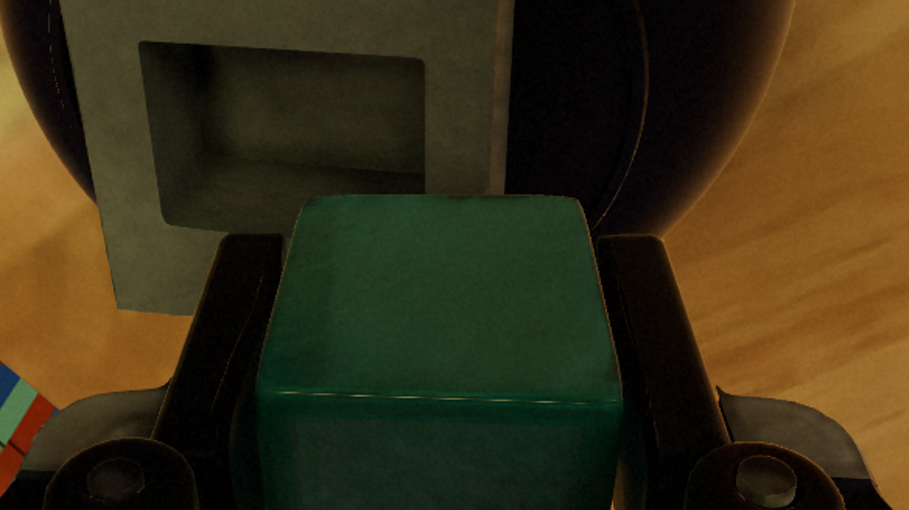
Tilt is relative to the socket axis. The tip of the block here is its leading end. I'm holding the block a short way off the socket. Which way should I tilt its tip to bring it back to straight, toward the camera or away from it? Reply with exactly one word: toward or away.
toward

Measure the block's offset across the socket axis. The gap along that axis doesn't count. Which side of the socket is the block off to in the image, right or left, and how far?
Right, 24.4 mm

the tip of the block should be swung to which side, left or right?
right

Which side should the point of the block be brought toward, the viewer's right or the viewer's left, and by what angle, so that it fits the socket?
The viewer's right, 5.7°

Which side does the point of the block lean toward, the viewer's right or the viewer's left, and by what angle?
The viewer's left, 5.7°
